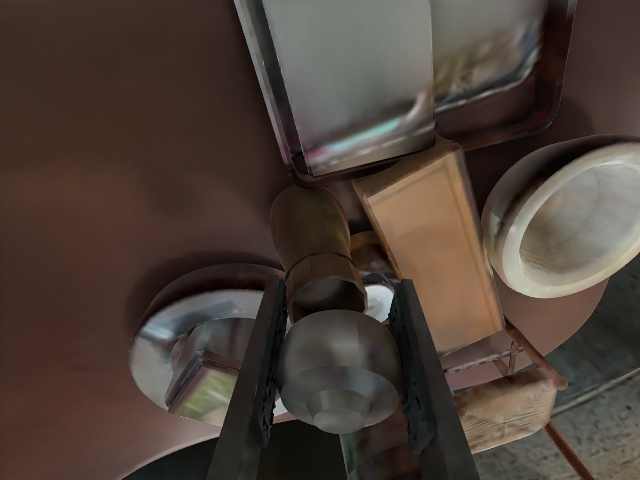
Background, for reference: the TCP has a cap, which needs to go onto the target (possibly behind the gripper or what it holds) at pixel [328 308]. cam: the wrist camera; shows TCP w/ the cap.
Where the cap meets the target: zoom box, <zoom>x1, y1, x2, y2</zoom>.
<zoom>220, 230, 450, 460</zoom>
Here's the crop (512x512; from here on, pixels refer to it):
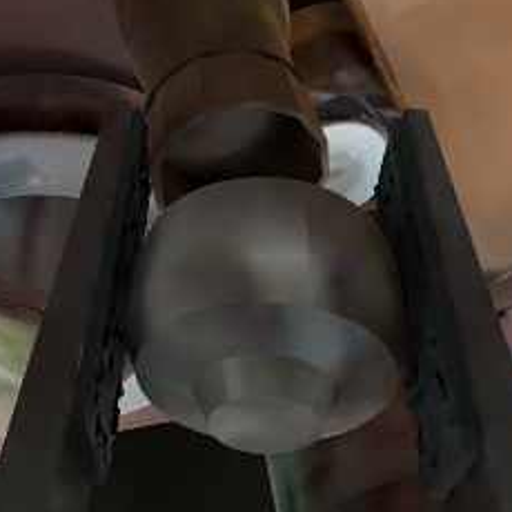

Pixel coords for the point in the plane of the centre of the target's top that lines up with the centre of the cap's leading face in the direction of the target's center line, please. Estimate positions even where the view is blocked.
[240, 164]

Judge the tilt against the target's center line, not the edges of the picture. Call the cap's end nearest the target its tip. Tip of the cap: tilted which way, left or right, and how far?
11° to the right

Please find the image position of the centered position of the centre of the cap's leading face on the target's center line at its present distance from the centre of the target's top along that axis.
[265, 273]

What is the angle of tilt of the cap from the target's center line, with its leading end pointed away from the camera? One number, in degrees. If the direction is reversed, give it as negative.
-1

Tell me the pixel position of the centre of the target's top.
[241, 175]

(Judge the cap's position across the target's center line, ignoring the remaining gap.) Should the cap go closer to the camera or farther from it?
Farther

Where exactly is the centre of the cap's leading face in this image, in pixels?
[264, 262]

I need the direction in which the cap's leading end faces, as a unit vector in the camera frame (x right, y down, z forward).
[0.05, -0.55, 0.83]

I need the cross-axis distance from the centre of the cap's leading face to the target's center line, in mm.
2.9 mm
